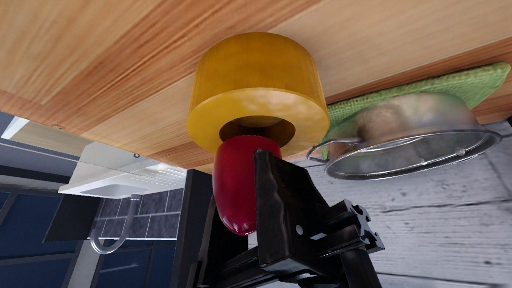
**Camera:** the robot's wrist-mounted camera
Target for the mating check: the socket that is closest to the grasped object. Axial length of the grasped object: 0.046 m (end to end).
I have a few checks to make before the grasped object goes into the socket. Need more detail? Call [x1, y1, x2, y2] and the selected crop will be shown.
[170, 90, 350, 270]
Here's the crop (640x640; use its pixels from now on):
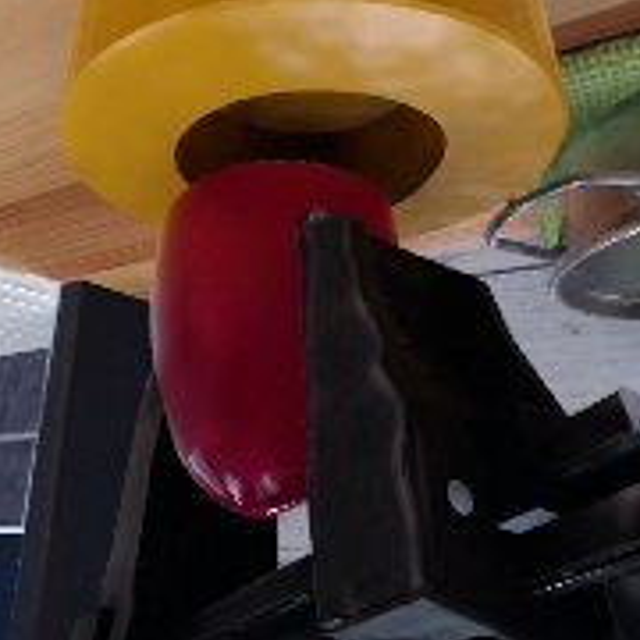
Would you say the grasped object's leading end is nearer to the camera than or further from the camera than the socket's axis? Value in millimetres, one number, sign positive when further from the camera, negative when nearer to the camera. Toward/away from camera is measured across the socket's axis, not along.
15.7
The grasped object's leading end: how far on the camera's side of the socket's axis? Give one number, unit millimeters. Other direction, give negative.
-15.7
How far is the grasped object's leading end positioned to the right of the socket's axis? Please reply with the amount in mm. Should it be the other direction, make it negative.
-5.5
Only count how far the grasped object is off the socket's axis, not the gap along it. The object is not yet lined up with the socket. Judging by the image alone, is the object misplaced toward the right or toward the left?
Toward the left
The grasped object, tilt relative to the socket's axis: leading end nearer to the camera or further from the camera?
further
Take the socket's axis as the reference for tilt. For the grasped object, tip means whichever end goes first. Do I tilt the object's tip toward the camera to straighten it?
Yes.
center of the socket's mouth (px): [312, 167]
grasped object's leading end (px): [281, 247]
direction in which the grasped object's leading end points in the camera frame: [-0.05, -0.69, 0.72]
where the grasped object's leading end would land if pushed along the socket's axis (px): [281, 208]
